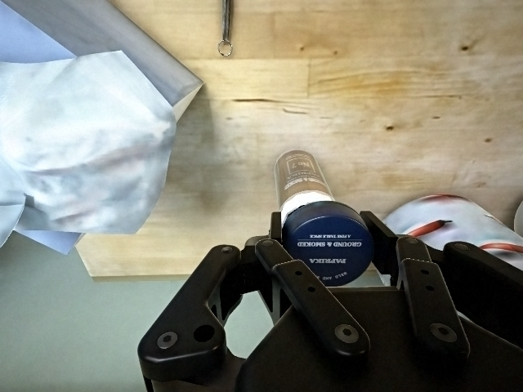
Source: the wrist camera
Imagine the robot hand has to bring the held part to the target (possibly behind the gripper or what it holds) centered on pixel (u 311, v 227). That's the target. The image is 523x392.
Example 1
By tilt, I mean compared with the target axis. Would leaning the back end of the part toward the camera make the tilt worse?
Yes

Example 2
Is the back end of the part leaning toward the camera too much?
Yes

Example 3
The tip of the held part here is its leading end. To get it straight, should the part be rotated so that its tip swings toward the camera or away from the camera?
Toward the camera

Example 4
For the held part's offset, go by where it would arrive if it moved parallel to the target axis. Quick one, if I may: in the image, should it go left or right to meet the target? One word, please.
left

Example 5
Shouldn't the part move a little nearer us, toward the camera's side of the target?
No

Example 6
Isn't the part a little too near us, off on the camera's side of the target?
Yes
